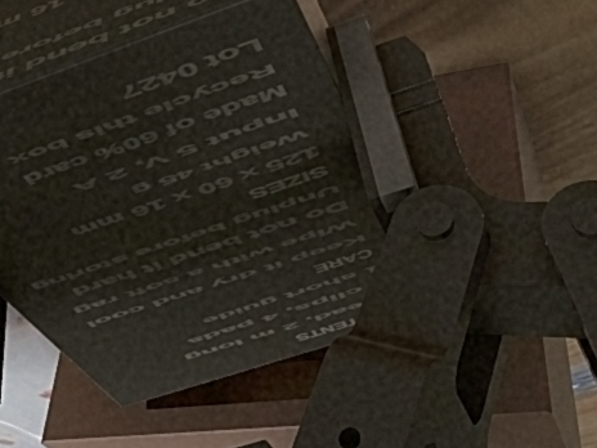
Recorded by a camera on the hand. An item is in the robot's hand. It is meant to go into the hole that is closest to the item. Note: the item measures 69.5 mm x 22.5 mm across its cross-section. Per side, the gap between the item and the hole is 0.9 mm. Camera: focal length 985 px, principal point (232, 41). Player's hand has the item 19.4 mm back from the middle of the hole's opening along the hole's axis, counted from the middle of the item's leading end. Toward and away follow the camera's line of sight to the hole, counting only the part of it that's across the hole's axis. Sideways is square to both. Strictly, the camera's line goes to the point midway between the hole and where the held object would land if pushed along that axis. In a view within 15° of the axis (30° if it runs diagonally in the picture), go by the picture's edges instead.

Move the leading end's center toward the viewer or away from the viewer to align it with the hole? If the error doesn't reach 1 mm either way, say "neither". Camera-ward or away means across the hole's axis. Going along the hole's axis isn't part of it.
away
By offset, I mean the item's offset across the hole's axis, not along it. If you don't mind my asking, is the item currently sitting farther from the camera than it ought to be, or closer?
closer
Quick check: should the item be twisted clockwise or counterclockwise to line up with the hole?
clockwise
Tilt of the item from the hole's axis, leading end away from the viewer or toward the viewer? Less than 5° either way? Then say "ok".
ok
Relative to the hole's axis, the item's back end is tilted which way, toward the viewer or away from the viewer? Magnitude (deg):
1° away
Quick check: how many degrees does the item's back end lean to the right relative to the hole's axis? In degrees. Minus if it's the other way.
1
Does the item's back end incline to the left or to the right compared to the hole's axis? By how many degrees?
1° right
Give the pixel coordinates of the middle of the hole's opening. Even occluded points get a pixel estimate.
(295, 346)
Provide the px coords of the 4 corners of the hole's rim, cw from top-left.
(159, 310), (451, 279), (458, 388), (145, 410)
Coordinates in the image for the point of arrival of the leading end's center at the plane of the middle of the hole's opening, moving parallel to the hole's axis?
(301, 352)
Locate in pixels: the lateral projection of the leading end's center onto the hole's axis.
(264, 306)
